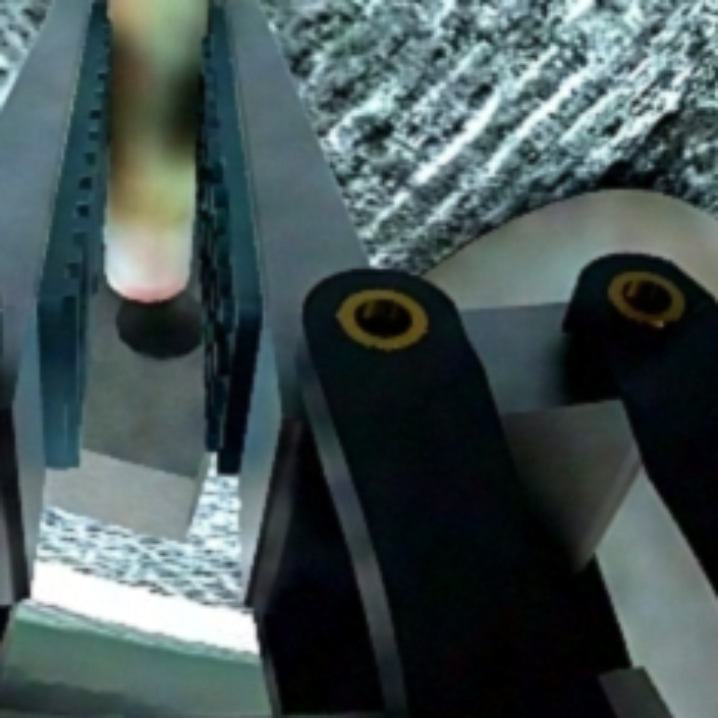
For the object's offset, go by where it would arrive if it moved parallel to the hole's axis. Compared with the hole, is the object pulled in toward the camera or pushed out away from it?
Pushed out

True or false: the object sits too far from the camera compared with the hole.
True

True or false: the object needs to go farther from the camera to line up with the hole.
False

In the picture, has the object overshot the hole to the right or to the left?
It has overshot to the left.

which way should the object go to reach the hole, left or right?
right

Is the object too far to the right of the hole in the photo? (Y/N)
N

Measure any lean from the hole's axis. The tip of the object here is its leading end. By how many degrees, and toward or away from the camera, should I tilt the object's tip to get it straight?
8 degrees, away from the camera.

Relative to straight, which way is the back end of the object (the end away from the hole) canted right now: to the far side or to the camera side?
Far side
